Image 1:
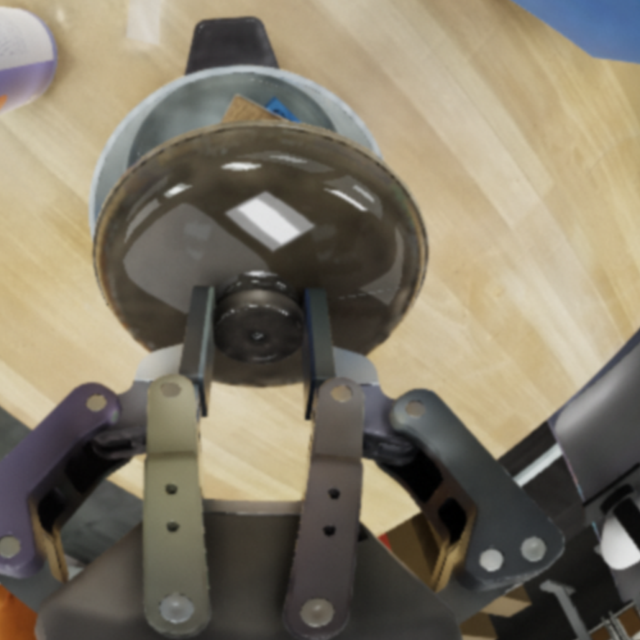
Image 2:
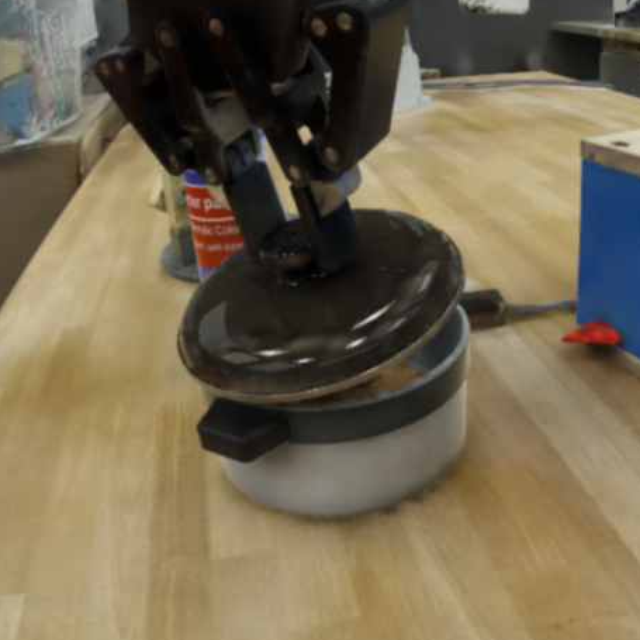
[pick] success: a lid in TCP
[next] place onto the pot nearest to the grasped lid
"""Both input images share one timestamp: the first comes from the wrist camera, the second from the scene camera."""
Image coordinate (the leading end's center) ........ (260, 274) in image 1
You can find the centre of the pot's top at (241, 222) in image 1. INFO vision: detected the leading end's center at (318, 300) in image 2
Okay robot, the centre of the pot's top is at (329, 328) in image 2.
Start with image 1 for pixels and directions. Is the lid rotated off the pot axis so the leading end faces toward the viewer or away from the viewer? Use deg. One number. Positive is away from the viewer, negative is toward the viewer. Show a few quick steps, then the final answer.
If it were straight, the lid would be seen about 29° from end-on
It's seen about 41° from end-on
Its rear end leans 41 - 29 = 12° away from the viewer, so its leading end points toward the viewer
Answer: -12
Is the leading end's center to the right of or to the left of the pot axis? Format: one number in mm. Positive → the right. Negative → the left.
4.6
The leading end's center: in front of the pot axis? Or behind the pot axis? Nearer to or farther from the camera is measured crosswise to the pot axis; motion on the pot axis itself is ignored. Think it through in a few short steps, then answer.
Image 1: leading end at (260, 274), pot at (241, 222)
Image 2: leading end at (318, 300), pot at (329, 328)
Let g be the gap along the axis, d the offset away from image 1's camera, and s the offset to the right in image 1
s ≈ 4.6 mm
In image 1 it looks 19.9 mm out along the axis: 0.38 g + 0.92 d - 0.03 s = 19.9
In image 2 it looks 12.0 mm out along the axis: 0.89 g - 0.39 d - 0.23 s = 12.0
Solving: g = 20.5 mm, d = 13.3 mm
Answer: behind
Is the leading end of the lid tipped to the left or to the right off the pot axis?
right
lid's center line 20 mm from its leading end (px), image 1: (260, 312)
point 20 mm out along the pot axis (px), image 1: (243, 243)
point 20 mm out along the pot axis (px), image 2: (324, 287)
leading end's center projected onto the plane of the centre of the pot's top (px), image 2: (324, 343)
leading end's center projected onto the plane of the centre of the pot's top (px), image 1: (256, 250)
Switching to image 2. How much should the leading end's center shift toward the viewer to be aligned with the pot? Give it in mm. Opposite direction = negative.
-13.7
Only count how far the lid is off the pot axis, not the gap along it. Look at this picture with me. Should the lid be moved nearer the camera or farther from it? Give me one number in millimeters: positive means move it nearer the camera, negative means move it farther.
-13.7 mm
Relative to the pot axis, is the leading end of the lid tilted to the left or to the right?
right
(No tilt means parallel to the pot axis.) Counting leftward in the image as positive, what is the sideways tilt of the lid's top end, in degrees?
12°
